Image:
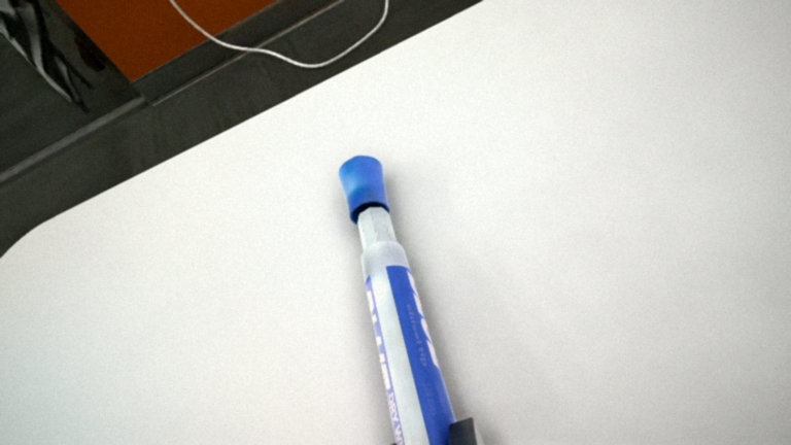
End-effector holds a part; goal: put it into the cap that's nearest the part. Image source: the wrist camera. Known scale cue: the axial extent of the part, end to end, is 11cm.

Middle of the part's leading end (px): [373, 218]
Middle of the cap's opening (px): [369, 214]
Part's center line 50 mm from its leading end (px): [400, 327]
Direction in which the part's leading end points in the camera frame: [-0.20, -0.72, 0.66]
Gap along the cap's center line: 1 mm
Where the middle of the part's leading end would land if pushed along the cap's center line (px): [373, 216]

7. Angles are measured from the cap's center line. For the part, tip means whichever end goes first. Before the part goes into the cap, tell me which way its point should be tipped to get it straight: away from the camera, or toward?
Toward

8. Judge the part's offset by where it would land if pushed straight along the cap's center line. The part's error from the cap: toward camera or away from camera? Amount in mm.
Away from camera, 2 mm.

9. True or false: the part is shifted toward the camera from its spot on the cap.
False
